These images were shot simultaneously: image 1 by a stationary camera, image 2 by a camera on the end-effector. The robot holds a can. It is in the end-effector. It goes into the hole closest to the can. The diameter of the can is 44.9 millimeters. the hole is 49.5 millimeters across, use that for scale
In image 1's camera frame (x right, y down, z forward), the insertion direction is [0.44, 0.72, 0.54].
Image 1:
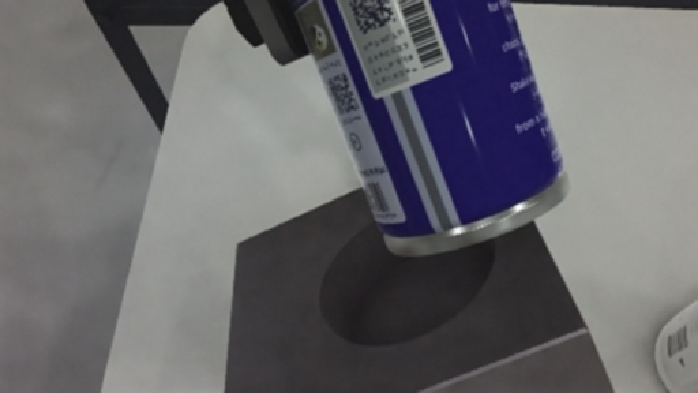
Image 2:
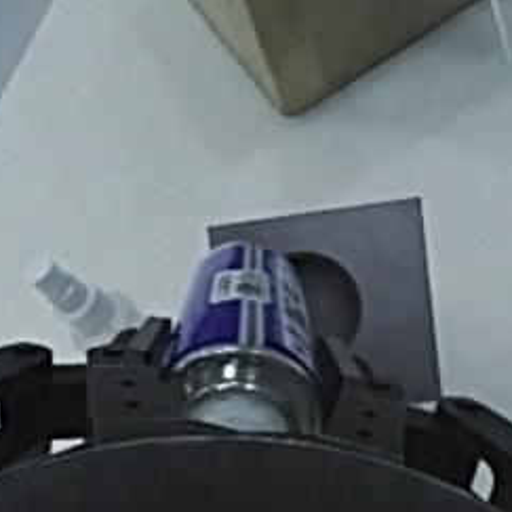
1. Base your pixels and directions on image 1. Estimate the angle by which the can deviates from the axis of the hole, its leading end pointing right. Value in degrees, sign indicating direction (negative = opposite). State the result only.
-8

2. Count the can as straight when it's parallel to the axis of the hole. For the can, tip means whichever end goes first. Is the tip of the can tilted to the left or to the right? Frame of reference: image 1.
The tip is tilted to the left.

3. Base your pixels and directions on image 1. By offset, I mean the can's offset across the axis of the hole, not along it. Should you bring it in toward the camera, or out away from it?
Out away from it

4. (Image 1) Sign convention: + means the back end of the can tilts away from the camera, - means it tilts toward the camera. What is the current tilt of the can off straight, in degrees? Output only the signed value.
+24

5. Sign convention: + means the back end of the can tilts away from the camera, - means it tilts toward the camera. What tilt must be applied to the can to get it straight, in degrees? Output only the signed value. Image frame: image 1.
-24

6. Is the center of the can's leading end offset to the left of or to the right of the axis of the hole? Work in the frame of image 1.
right

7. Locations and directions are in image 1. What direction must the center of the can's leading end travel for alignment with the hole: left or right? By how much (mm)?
21.9 mm left
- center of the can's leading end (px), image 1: (477, 216)
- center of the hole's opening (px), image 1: (403, 267)
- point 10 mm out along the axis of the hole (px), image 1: (387, 241)
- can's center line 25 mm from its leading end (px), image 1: (440, 116)
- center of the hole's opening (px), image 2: (302, 311)
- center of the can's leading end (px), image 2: (244, 295)
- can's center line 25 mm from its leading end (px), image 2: (242, 321)
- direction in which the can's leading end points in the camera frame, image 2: [0.06, -0.48, 0.87]
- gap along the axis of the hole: 13.0 mm
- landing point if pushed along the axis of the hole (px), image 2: (244, 298)
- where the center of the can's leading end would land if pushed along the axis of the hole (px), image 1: (495, 253)

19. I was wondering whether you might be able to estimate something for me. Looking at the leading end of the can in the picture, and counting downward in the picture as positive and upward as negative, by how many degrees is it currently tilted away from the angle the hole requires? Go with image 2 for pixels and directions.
-25°

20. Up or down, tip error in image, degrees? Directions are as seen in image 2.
Up 25°

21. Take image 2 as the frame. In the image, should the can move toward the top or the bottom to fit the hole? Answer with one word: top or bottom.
bottom

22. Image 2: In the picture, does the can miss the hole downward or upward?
It misses upward in the picture.

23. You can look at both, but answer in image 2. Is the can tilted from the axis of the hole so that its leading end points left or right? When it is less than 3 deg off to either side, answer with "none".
none
